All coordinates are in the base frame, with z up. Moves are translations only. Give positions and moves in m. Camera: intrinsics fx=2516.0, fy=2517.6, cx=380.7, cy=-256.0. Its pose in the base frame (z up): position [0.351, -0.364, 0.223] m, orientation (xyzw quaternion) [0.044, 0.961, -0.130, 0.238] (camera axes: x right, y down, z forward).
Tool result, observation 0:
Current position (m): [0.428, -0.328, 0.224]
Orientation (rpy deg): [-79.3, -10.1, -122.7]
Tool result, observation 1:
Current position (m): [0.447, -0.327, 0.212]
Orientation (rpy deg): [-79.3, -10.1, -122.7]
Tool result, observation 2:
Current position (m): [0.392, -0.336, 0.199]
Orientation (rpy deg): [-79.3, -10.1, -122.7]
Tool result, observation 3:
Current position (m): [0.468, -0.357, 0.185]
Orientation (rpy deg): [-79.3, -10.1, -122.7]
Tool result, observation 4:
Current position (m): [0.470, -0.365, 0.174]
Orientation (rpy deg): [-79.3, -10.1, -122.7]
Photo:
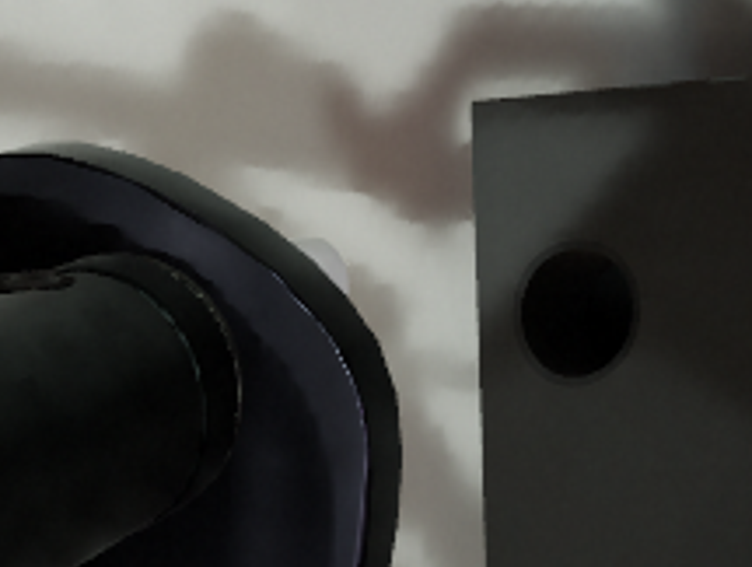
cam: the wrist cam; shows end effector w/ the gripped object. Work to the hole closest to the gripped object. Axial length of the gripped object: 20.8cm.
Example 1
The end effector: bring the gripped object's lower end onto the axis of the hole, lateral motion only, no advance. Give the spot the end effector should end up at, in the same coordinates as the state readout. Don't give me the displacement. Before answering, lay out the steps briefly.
Now at [0.470, -0.365, 0.174]
Move by [-0.010, 0.001, 0.000]
x: 0.470 - 0.010 = 0.460
y: -0.365 + 0.001 = -0.364
z: 0.174 + 0.000 = 0.174
Answer: [0.460, -0.364, 0.174]
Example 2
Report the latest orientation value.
[-79.3, -10.1, -122.7]
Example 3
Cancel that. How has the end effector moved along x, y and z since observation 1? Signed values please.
[0.023, -0.038, -0.038]
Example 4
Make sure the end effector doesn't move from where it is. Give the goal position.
[0.470, -0.365, 0.174]
